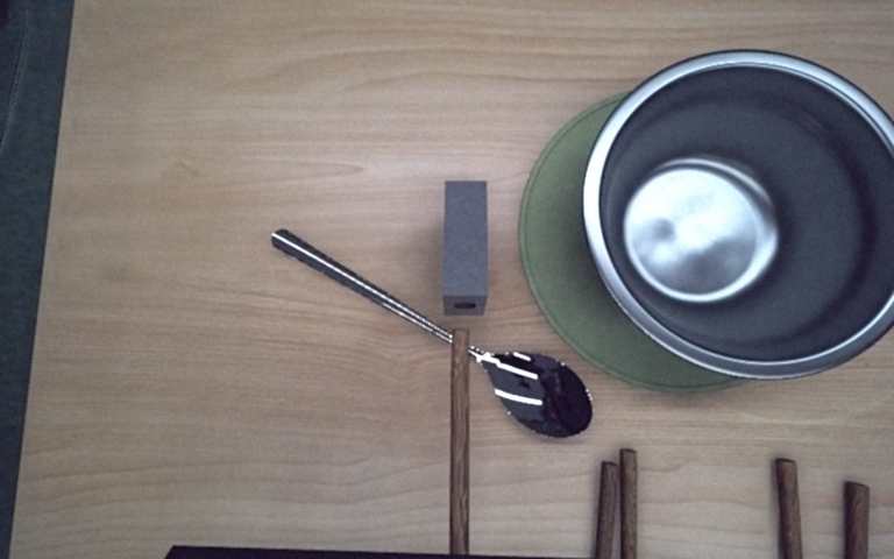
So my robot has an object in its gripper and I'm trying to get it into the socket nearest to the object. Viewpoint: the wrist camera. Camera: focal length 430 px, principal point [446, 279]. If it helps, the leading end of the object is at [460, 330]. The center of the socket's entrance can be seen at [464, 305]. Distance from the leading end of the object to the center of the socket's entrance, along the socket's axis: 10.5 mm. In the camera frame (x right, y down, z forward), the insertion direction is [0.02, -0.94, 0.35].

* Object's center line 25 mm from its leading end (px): [460, 391]
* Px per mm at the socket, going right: 2.4
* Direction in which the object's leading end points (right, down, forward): [0.02, -0.89, 0.45]
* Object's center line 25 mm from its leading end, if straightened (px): [459, 392]
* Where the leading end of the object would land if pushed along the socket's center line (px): [460, 305]

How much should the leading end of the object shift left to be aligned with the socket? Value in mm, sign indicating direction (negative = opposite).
-1.7

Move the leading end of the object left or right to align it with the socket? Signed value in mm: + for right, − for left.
+1.7

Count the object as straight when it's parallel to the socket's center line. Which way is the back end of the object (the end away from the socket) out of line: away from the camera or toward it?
Toward it

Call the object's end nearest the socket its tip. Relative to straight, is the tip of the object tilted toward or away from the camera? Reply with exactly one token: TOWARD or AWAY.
AWAY

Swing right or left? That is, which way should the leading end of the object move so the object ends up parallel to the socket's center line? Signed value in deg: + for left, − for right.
0
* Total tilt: 6°
